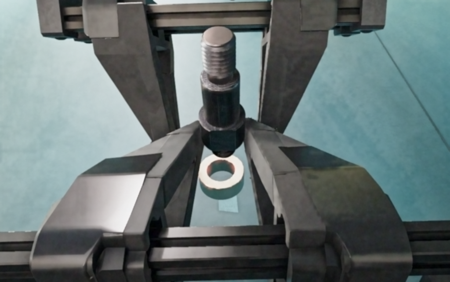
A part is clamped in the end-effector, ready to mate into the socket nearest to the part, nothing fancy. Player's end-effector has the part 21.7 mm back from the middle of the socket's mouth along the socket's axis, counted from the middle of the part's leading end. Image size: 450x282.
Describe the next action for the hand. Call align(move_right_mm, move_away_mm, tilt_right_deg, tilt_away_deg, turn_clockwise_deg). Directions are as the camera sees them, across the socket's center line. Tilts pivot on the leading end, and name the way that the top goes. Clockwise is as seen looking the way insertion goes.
align(-2.0, 5.5, -1, 9, 0)
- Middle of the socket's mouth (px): (220, 170)
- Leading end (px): (223, 149)
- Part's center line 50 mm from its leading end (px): (219, 72)
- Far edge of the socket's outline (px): (220, 159)
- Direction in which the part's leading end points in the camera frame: [0.02, 0.58, 0.81]
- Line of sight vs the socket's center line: 40.0°
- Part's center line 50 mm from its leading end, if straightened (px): (216, 59)
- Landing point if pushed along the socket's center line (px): (225, 177)
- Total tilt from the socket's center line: 9.1°
